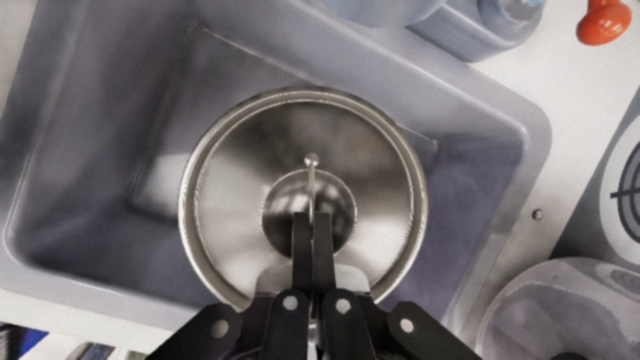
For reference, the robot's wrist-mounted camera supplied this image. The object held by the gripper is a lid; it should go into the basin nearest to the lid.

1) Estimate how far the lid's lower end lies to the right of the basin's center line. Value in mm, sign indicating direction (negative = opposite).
2.7

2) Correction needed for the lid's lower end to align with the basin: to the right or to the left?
left

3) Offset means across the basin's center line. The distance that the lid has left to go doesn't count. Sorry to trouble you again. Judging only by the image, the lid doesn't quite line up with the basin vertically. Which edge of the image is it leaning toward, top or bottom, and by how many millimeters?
Bottom, 11.6 mm

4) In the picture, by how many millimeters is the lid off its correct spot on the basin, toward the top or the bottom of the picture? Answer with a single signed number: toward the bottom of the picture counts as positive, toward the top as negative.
+11.6 mm

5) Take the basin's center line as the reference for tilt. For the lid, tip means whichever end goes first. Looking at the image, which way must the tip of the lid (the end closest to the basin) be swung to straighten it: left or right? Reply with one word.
left

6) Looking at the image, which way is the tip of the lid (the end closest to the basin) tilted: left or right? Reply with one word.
right

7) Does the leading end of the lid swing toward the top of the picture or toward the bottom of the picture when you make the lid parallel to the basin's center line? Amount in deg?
1° up

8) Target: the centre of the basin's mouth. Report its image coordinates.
(302, 188)

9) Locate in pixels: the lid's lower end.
(308, 211)

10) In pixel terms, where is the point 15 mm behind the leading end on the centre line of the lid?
(310, 220)

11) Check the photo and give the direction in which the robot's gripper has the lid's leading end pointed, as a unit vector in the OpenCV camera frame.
[-0.10, -0.15, 0.98]

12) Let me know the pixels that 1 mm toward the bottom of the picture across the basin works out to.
1.9

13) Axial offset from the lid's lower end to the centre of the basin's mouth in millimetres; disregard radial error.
Unclear from nearly end-on: about 0 to 13 mm. A side view would settle it.

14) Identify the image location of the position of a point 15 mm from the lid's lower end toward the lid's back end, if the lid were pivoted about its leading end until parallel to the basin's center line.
(311, 220)

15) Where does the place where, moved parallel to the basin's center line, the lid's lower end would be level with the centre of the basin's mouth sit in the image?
(307, 210)

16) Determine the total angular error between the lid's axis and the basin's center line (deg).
3
